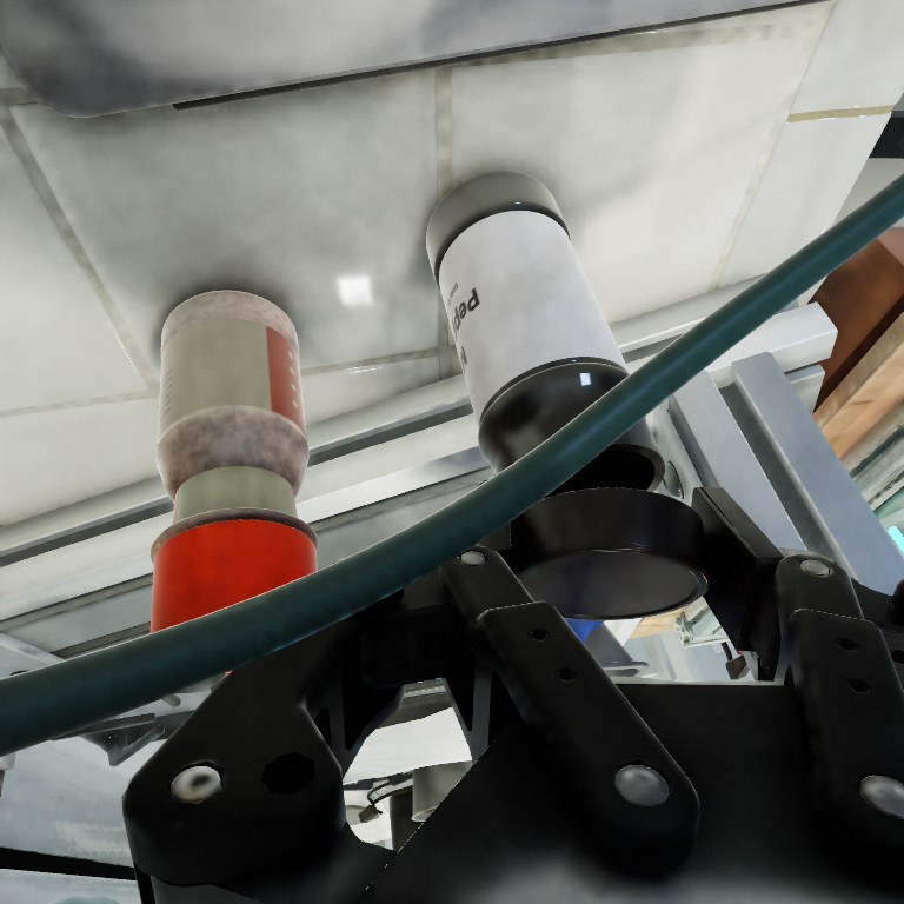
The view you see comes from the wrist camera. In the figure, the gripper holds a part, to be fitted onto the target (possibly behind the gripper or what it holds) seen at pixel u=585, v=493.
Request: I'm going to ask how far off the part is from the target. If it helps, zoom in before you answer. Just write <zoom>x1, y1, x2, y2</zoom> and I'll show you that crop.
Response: <zoom>410, 360, 720, 670</zoom>
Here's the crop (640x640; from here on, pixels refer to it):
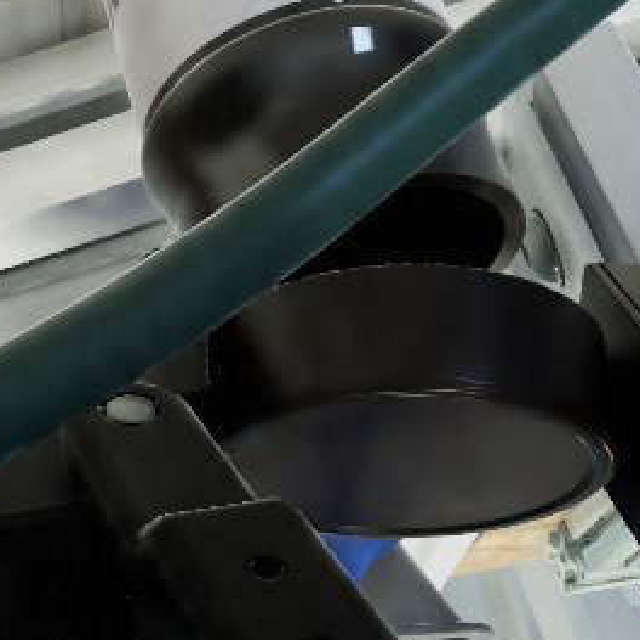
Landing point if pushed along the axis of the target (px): [365, 272]
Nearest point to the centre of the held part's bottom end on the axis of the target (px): [393, 360]
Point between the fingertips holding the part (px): [380, 320]
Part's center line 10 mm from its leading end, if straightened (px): [426, 437]
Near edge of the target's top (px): [332, 193]
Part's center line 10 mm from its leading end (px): [402, 440]
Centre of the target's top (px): [362, 274]
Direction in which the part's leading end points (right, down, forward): [0.06, -0.85, 0.53]
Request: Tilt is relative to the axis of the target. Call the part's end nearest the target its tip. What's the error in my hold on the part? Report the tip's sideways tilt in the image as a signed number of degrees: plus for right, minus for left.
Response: 15°
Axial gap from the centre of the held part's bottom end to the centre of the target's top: 11.6 mm
